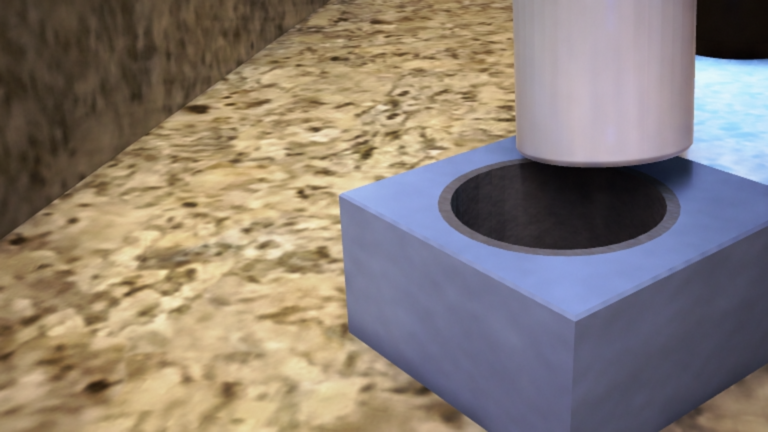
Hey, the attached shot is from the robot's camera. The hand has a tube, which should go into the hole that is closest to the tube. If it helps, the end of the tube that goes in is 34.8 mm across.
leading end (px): (603, 149)
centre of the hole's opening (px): (556, 200)
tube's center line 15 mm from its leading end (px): (601, 74)
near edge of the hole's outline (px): (552, 249)
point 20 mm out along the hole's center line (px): (560, 100)
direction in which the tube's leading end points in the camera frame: [0.08, 0.96, 0.27]
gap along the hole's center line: 5.6 mm
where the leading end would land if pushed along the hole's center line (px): (601, 175)
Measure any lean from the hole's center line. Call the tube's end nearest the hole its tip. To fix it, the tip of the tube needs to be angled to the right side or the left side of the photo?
It needs to be angled to the left side.
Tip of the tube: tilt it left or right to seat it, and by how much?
Left by 4°
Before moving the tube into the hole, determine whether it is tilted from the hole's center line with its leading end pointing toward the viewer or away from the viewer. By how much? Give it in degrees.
9° toward
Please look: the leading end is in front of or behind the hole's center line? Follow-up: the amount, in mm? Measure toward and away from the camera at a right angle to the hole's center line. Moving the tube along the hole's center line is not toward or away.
13.4 mm behind
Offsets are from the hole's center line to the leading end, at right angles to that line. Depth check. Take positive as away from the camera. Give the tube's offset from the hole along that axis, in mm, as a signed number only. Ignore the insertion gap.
+13.4
